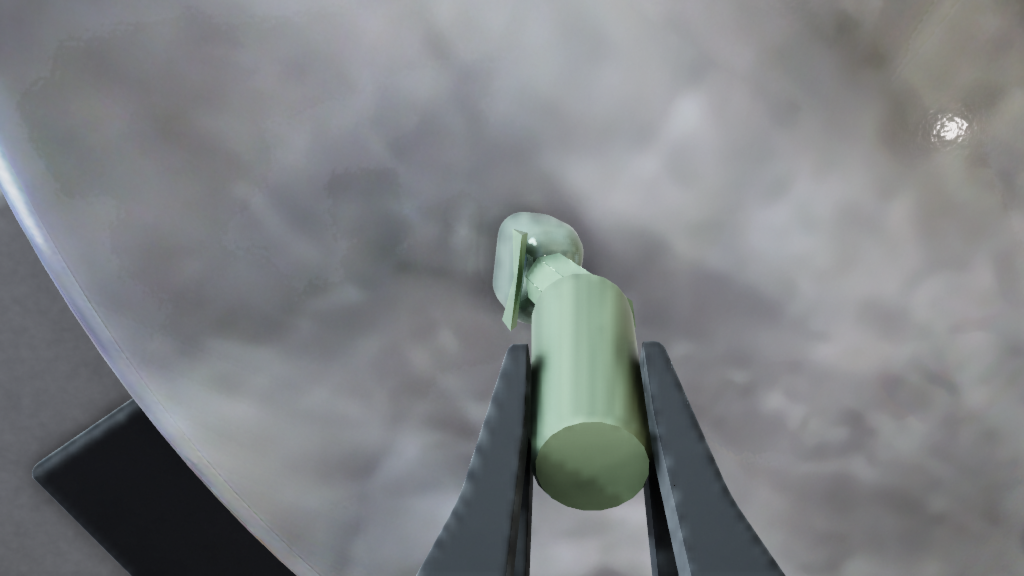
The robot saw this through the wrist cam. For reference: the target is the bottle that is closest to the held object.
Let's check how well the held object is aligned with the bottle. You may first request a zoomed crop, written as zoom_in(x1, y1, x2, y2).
zoom_in(460, 190, 780, 510)
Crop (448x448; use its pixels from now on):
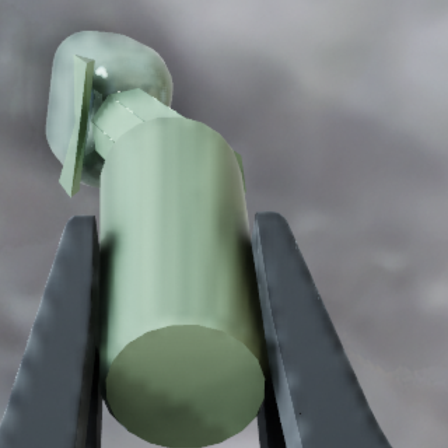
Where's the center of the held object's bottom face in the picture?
(170, 178)
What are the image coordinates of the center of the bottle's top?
(199, 184)
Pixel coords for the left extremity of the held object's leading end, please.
(100, 173)
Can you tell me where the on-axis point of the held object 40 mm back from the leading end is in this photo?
(182, 348)
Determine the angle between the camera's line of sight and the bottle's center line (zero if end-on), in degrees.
24°
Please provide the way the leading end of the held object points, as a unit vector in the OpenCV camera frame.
[0.05, -0.45, 0.89]
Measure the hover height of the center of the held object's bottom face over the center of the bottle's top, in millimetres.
7.5 mm
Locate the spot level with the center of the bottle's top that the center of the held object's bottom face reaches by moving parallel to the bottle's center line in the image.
(156, 166)
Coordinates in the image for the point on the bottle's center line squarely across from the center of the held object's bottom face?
(215, 197)
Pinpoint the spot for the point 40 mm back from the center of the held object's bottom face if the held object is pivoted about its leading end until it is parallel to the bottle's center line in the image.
(274, 269)
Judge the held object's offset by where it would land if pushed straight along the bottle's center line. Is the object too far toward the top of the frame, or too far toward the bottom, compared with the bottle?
Too far toward the top
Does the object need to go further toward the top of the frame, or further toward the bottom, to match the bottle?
Further toward the bottom
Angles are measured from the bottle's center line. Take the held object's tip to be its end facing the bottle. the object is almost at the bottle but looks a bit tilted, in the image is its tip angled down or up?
its tip is angled up.
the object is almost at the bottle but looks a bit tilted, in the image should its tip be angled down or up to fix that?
its tip should be angled down.
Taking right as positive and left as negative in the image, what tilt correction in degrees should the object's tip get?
-14°
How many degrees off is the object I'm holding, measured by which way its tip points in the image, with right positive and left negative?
14°
